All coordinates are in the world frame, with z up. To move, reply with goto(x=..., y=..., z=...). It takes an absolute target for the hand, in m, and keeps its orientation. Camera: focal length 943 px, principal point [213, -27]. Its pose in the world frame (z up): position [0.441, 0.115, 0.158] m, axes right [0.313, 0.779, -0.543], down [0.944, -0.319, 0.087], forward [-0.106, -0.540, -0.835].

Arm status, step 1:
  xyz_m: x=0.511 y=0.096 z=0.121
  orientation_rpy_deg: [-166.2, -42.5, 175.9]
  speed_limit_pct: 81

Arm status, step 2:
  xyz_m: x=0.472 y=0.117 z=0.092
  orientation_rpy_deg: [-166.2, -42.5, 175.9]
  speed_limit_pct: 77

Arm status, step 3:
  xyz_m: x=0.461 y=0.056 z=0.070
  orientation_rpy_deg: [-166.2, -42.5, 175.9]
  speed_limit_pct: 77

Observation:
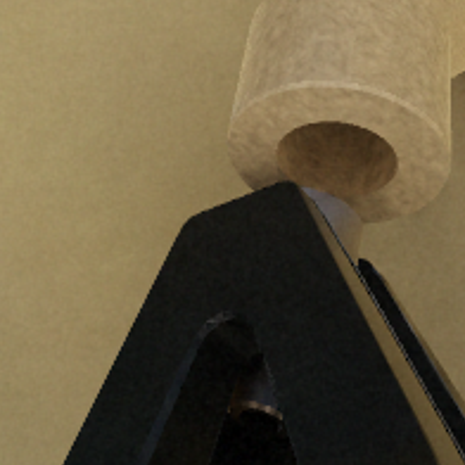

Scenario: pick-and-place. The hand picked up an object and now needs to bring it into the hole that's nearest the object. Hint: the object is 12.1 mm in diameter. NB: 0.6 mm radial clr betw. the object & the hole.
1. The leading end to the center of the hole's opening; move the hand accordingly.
goto(x=0.456, y=0.061, z=0.070)
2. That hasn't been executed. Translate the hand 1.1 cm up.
goto(x=0.461, y=0.056, z=0.081)
